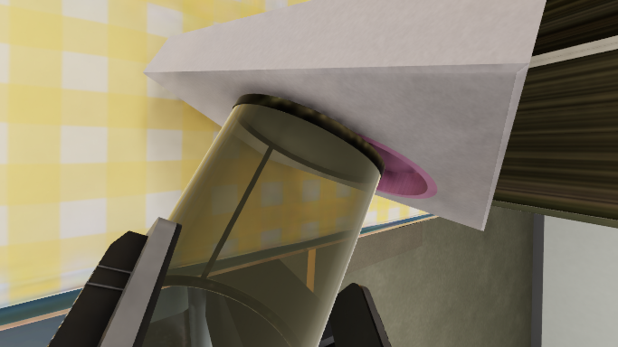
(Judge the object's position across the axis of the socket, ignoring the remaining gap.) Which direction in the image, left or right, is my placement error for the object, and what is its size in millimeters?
Left, 26.1 mm
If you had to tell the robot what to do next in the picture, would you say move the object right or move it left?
I'd say move it right.
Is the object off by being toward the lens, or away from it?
Toward the lens, 14.2 mm.
